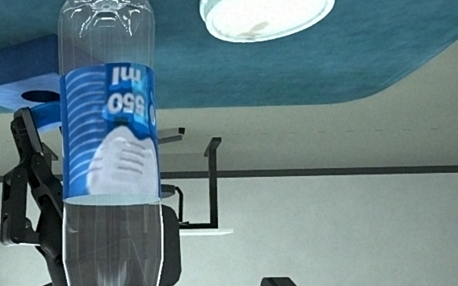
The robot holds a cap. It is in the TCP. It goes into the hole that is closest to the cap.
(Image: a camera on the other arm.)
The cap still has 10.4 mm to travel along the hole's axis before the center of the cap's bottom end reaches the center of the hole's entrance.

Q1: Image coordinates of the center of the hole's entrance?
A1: [41, 96]
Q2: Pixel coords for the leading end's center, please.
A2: [41, 107]
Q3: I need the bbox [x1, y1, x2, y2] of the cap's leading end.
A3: [22, 100, 60, 115]
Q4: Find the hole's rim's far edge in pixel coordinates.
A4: [41, 102]
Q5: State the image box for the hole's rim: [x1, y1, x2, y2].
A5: [21, 90, 61, 102]
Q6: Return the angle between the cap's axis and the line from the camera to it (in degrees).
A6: 76 degrees
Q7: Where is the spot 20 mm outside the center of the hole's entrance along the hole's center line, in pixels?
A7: [41, 120]
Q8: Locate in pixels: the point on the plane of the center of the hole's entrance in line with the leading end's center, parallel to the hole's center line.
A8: [41, 95]
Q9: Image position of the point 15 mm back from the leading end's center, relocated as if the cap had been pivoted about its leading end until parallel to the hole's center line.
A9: [41, 125]
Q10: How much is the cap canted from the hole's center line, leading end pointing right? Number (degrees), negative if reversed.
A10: -19
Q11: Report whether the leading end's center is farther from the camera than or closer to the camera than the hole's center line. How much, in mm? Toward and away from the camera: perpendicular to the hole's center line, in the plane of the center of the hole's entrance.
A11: Unclear from this view: somewhere between 8.0 mm closer and 4.0 mm farther. I'd look again from closer, or from another side.
